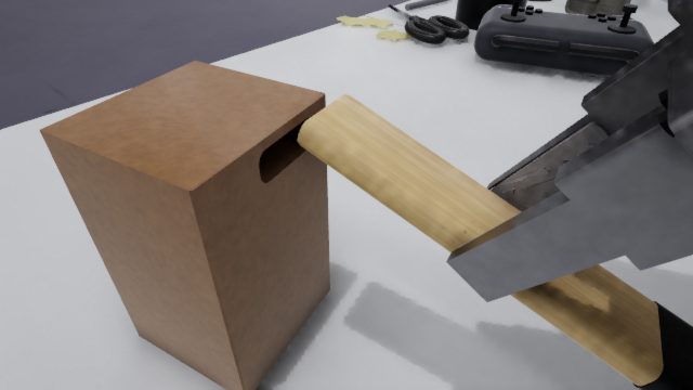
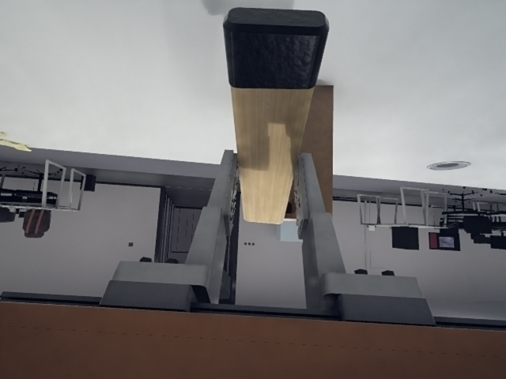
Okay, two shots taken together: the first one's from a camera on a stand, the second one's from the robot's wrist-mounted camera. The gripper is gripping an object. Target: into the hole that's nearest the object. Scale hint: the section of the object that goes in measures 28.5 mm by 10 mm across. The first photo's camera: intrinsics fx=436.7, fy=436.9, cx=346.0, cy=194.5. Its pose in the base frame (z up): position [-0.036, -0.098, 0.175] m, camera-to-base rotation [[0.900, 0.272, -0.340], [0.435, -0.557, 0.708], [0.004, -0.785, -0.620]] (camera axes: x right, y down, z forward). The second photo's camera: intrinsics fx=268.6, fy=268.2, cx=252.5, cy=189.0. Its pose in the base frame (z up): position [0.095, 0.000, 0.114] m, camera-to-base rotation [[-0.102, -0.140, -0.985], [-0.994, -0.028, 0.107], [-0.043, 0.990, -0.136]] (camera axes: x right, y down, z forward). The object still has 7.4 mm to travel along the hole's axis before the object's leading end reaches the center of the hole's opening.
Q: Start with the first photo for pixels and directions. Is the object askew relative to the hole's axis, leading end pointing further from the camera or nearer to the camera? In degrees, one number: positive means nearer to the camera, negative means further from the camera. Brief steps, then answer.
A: If it were straight, the object would be seen about 62° from end-on
It's seen about 73° from end-on
Its back end leans 73 - 62 = 11° further from the camera, so its leading end points nearer to the camera
Final answer: 11
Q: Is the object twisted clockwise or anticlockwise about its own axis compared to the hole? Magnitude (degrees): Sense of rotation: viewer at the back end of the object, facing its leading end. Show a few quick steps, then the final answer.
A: Across its leading end, its midline runs from (317, 127) to (326, 104)
Matched to the hole, that would run from (317, 126) to (325, 104)
So it's rolled about 2° clockwise
Final answer: 2° clockwise
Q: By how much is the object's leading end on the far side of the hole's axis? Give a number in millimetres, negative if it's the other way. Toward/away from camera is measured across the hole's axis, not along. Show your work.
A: Leading end at (321, 116), hole at (288, 149)
Gap along the axis ≈ 7.4 mm
Pushed straight in, it lands at (302, 110)
Its miss has a component of 3.0 px further from the camera
Scale that way ≈ 1.58 px/mm
Offset = 3.0 / 1.58 = 1.9 mm
Final answer: 1.9
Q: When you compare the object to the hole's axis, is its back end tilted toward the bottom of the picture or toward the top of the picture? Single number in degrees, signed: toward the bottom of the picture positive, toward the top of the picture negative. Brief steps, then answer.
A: Leading end at (321, 116)
50 mm back along its center line: (450, 205)
If it were straight, that would be at (472, 157)
The difference has a component of 52.4 px toward the bottom of the picture
At about 3.41 px/mm, that's 52.4 / 3.41 = 15.4 mm
Its back end leans asin(15.4 / 50) = 18° that way, so its leading end points toward the top of the picture
Final answer: 18
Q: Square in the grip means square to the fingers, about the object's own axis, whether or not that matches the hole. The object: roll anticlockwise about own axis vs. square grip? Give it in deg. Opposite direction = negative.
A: -2
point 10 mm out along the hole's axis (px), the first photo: (314, 157)
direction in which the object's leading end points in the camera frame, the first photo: [-0.80, -0.58, 0.14]
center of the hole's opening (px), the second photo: (276, 204)
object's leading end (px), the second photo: (263, 217)
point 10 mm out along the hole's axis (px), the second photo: (277, 203)
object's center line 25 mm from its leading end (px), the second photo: (264, 201)
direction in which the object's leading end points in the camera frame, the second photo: [0.01, 0.49, 0.87]
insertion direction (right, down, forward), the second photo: [0.04, 0.14, 0.99]
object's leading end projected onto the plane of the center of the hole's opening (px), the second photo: (263, 217)
